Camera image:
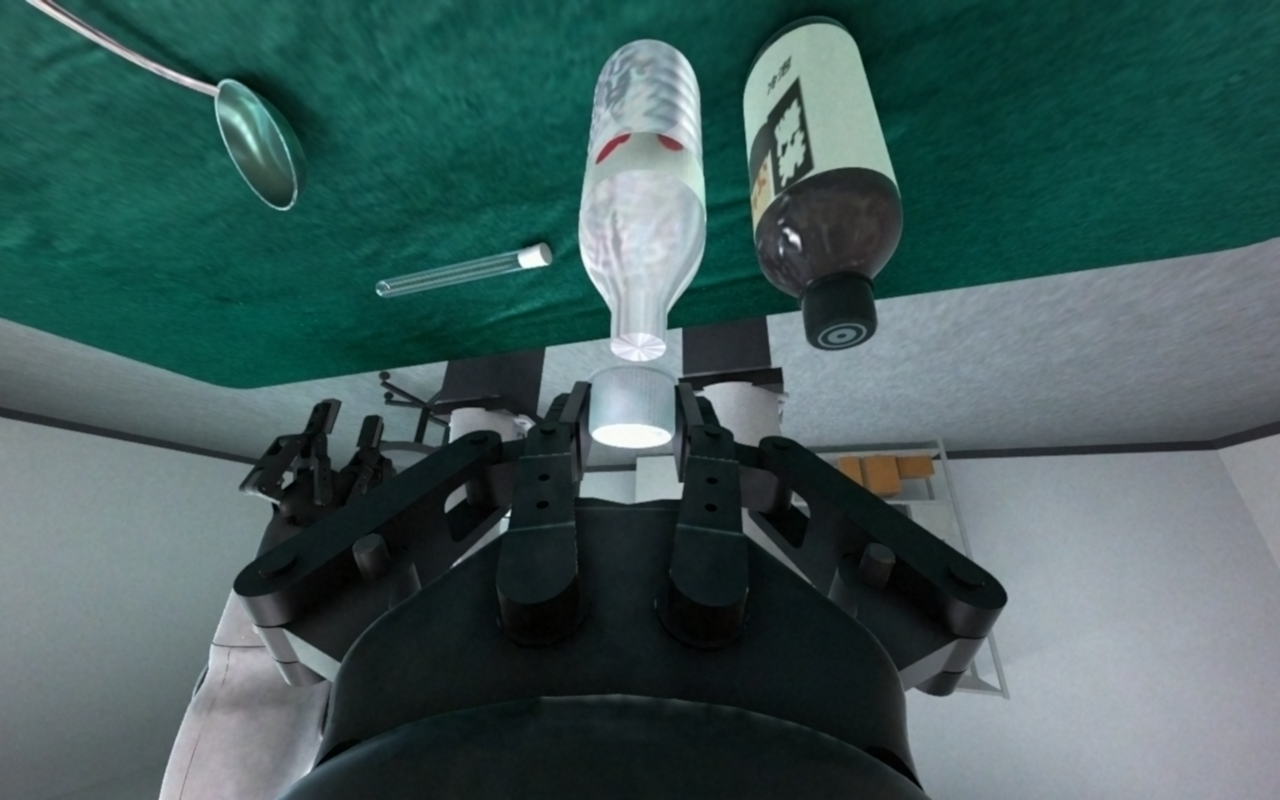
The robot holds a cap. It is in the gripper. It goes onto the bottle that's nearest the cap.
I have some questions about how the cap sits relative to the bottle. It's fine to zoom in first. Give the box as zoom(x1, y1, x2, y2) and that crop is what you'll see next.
zoom(450, 180, 770, 500)
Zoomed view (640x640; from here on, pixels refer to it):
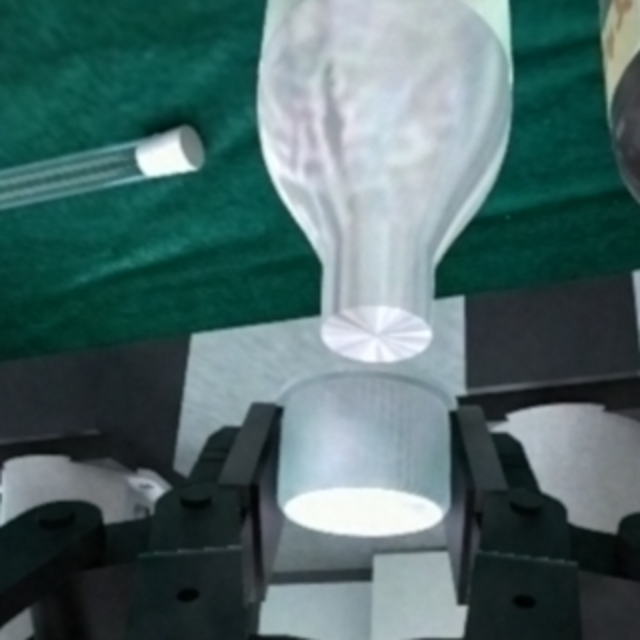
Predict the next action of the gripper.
Move the cap 0.15 cm right and 2.38 cm away from the camera. Then guide it straight on.
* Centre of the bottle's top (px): (376, 336)
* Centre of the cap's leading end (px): (366, 404)
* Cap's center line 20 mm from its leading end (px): (363, 503)
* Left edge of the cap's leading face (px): (277, 402)
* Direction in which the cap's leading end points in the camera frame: [0.02, -0.92, 0.38]
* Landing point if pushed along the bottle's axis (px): (371, 279)
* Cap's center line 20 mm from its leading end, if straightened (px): (362, 503)
